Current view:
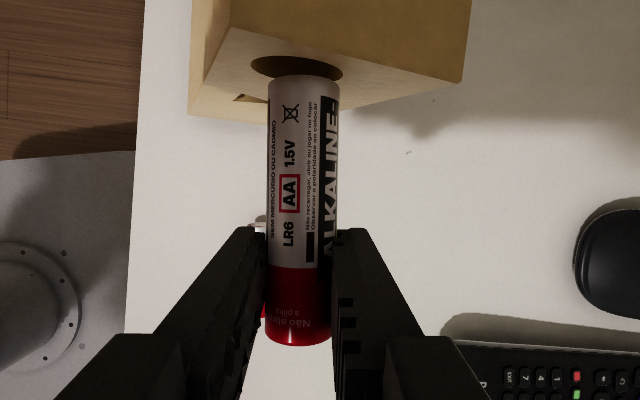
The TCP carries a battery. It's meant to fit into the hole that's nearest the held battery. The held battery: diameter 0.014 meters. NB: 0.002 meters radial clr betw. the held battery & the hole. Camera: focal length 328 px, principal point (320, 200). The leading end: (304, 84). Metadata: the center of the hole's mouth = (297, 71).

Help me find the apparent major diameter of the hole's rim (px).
93 px
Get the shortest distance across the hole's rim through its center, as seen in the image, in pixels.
26 px
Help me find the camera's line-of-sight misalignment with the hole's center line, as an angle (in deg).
75°
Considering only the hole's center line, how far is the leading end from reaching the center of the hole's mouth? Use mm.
2 mm
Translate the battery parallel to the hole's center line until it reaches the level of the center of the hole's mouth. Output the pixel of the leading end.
(305, 72)
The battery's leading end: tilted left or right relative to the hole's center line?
Left
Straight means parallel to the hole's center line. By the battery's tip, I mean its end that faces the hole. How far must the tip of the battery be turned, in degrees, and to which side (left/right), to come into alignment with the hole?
4 degrees, right
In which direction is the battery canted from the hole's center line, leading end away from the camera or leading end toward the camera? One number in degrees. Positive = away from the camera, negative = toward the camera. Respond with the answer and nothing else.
5
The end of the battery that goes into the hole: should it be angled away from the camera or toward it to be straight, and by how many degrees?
Toward the camera, 5°
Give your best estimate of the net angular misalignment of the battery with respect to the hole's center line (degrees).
6°
